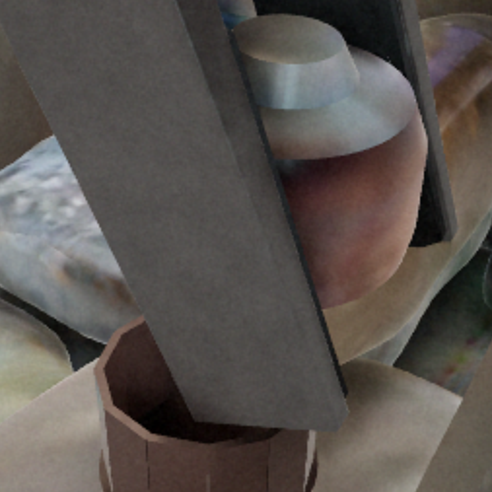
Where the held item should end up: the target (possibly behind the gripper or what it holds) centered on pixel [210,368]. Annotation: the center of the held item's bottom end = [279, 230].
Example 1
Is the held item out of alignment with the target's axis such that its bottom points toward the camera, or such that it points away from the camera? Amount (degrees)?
away, 1°
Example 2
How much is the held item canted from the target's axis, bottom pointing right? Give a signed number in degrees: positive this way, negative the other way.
1
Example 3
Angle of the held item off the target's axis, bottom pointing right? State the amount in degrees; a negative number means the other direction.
1
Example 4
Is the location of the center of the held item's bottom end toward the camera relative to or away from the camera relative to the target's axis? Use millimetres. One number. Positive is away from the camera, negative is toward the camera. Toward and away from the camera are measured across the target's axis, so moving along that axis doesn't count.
10.6
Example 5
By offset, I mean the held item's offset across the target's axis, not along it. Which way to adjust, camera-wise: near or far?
Near.
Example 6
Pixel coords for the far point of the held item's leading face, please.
[278, 162]
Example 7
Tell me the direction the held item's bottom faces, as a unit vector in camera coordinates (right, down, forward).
[-0.08, 0.74, 0.67]
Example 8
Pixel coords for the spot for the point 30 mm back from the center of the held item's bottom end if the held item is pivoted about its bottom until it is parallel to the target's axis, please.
[289, 39]
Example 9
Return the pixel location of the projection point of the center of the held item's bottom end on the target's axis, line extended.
[209, 270]
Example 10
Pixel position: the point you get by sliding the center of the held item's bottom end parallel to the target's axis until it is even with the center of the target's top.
[274, 325]
